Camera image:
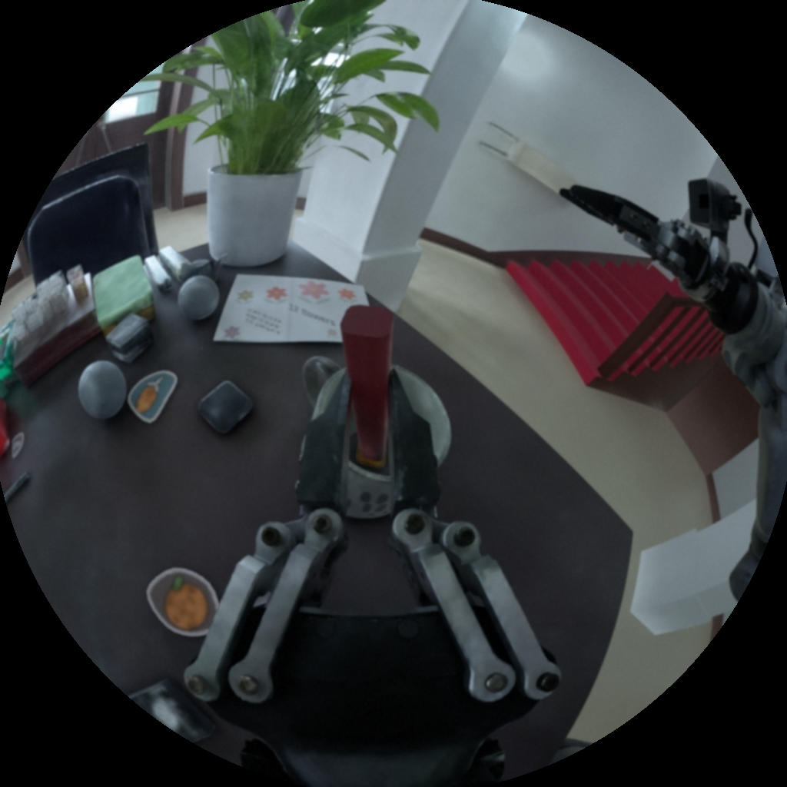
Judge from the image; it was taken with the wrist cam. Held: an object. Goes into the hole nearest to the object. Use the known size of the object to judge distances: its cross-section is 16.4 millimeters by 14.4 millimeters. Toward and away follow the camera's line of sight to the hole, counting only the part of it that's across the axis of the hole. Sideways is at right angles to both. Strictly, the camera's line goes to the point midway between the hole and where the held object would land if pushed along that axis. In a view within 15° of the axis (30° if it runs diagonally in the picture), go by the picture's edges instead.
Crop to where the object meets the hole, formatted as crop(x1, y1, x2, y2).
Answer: crop(340, 390, 460, 510)
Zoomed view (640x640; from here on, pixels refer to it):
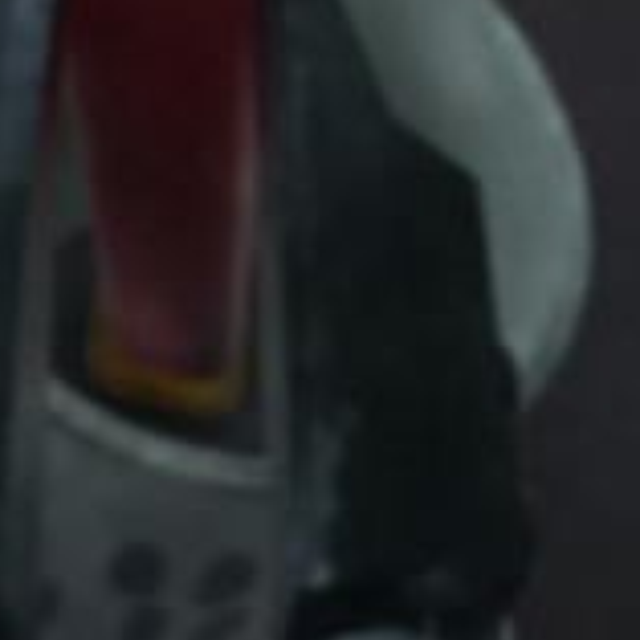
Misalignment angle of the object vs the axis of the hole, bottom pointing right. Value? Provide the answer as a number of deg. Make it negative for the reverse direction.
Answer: 11
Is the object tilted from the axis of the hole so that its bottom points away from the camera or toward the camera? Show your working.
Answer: Bottom at [178, 325]
50 mm back along its center line: [168, 155]
If it were straight, that would be at [303, 124]
The difference has a component of 85.3 px toward the camera
At about 7.78 px/mm, that's 85.3 / 7.78 = 11.0 mm
Its upper end leans asin(11.0 / 50) = 13° that way, so its bottom points away from the camera
Answer: away
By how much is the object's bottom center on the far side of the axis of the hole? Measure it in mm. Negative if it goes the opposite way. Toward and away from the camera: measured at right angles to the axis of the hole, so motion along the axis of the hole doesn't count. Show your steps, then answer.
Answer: Bottom at [178, 325], hole at [169, 340]
Gap along the axis ≈ 18.4 mm
Pushed straight in, it lands at [144, 378]
Its miss has a component of 45.7 px toward the camera
Scale that way ≈ 6.1 px/mm
Offset = 45.7 / 6.1 = 7.5 mm
Answer: -7.5
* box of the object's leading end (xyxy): [112, 269, 243, 381]
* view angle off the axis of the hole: 29°
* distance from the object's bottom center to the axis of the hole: 7.5 mm
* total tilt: 17°
